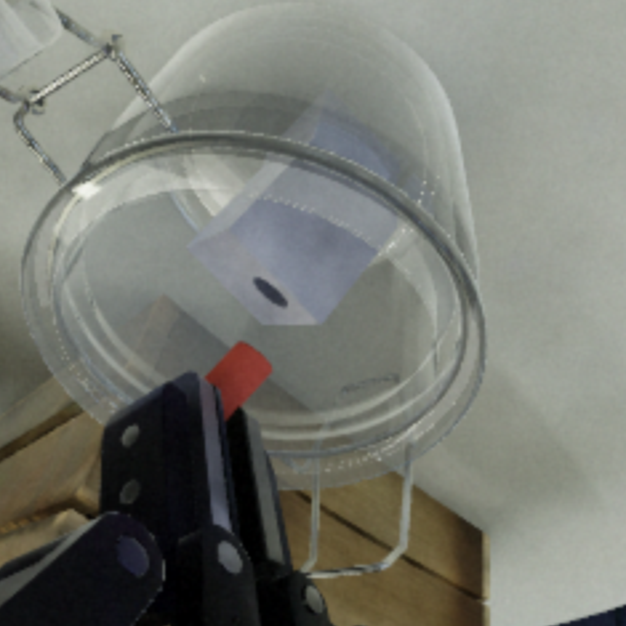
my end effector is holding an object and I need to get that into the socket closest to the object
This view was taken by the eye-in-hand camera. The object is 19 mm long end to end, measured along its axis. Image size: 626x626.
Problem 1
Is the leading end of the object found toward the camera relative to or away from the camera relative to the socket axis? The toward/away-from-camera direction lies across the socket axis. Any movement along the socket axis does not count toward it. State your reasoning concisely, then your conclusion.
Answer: Leading end at [256, 355], socket at [270, 292]
Gap along the axis ≈ 15.5 mm
Pushed straight in, it lands at [302, 300]
Its miss has a component of 14.6 px toward the camera
Scale that way ≈ 1.44 px/mm
Offset = 14.6 / 1.44 = 10.1 mm
So: toward
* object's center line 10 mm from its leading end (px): [224, 391]
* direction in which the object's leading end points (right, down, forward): [0.64, -0.65, 0.42]
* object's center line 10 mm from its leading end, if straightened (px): [225, 391]
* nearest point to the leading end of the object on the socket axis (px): [226, 343]
